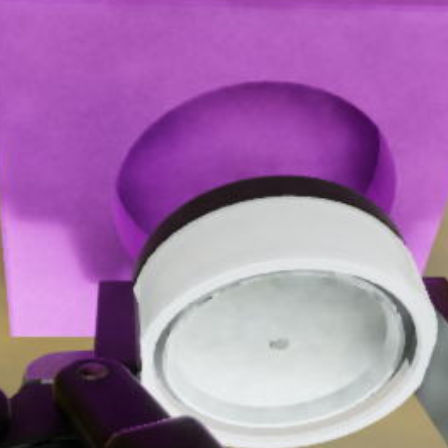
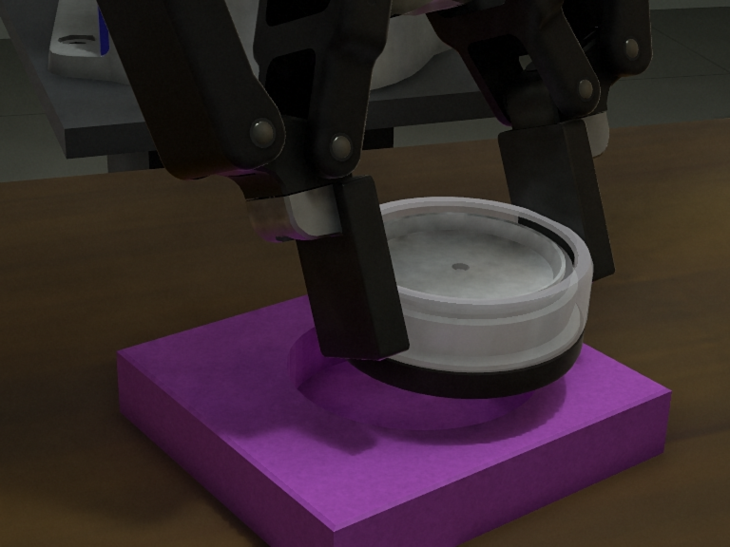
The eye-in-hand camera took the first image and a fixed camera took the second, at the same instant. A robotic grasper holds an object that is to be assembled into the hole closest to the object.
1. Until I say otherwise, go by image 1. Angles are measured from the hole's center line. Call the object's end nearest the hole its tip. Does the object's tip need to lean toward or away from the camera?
It needs to lean away from the camera.
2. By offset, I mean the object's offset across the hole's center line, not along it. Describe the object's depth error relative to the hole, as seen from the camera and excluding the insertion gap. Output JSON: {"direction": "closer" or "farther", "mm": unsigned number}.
{"direction": "farther", "mm": 11.6}
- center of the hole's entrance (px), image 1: (253, 203)
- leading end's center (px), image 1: (266, 278)
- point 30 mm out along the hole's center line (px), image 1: (274, 303)
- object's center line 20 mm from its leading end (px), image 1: (281, 352)
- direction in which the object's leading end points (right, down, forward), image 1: [-0.02, -0.64, 0.77]
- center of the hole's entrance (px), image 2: (413, 363)
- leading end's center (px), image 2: (454, 336)
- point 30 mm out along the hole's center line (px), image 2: (418, 249)
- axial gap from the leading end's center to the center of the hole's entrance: 11.5 mm
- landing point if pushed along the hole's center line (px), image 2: (452, 379)
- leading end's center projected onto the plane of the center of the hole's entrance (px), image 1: (258, 243)
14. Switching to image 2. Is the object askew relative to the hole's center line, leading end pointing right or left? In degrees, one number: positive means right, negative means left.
-1
